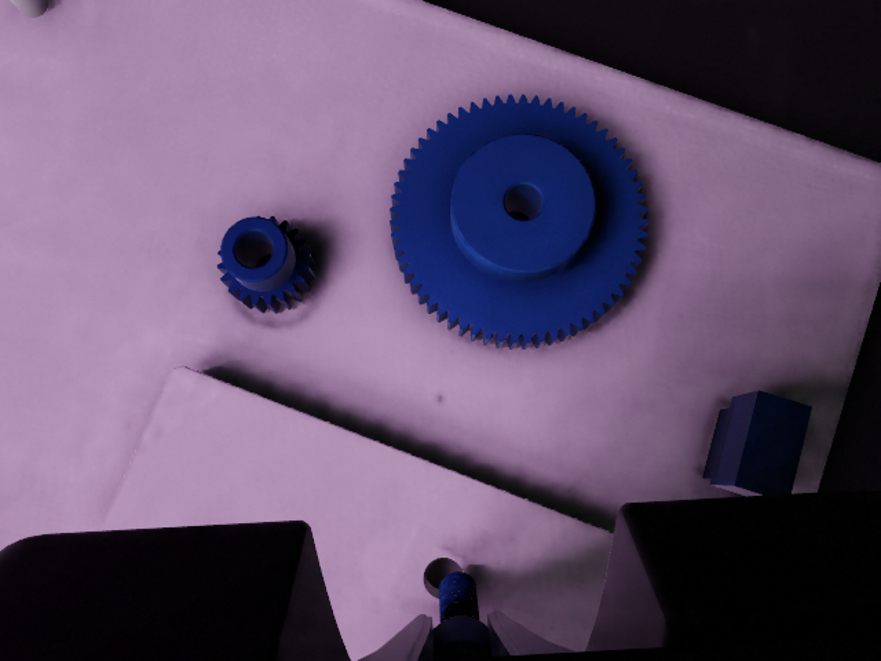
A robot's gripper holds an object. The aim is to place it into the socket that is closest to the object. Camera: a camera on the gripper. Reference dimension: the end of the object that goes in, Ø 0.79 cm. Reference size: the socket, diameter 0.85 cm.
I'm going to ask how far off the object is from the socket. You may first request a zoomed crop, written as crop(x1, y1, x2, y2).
crop(380, 481, 560, 661)
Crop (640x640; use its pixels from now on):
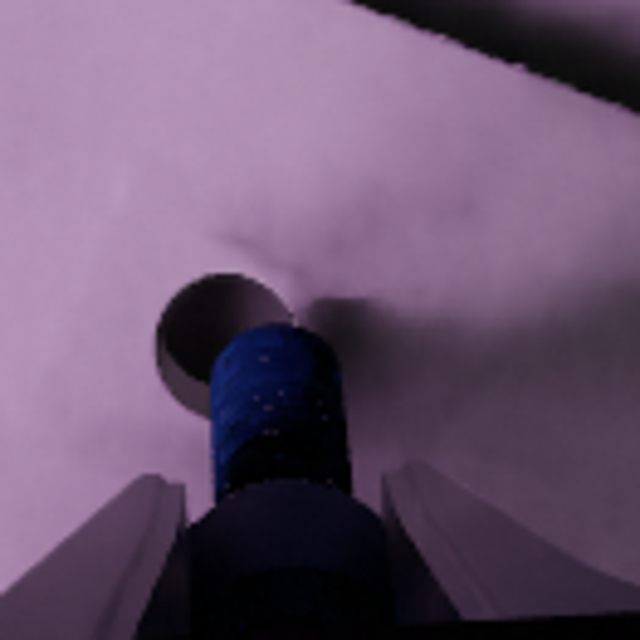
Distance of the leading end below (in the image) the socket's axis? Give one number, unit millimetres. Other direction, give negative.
+1.2
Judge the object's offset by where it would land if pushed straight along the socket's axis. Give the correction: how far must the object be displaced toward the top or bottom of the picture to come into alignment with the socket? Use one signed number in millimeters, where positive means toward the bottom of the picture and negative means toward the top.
-1.2 mm
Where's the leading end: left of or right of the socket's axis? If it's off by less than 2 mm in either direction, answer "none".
right
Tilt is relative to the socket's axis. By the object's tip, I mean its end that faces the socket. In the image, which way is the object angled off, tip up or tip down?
Tip up
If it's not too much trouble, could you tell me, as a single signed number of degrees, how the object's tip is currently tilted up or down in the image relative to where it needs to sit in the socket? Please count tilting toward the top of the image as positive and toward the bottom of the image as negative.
+23.3°
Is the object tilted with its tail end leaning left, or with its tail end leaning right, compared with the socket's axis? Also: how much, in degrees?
0.7° right
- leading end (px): (275, 377)
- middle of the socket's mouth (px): (226, 346)
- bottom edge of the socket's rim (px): (226, 419)
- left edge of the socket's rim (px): (156, 346)
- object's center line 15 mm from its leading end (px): (285, 524)
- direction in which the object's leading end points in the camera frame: [-0.01, -0.24, 0.97]
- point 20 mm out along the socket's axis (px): (229, 393)
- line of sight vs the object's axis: 31.1°
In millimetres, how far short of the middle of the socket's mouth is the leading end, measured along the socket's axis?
Unclear from nearly end-on: probably 0 to 12 mm. A side view would help.
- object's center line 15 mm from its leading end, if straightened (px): (281, 415)
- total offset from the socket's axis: 3.1 mm
